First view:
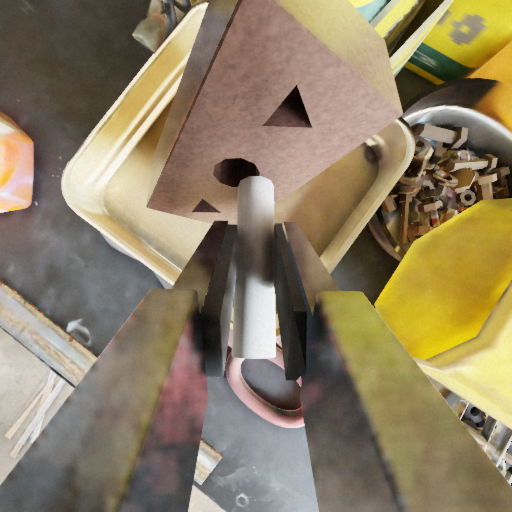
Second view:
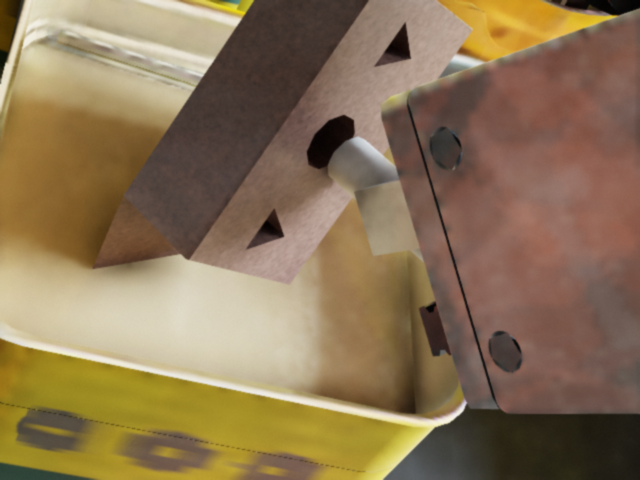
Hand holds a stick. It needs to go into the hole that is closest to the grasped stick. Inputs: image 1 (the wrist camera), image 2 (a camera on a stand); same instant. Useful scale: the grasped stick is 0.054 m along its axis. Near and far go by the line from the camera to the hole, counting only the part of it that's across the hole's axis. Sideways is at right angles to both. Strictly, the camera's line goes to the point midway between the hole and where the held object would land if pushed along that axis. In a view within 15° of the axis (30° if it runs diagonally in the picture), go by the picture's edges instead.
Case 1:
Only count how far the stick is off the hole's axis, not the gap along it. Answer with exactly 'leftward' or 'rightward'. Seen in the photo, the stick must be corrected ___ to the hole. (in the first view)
leftward
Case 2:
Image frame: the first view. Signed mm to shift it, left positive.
6.5 mm
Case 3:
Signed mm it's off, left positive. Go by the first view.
-6.5 mm
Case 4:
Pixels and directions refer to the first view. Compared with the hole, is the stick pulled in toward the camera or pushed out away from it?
Pushed out
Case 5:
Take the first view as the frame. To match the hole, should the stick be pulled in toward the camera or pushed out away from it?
Pulled in
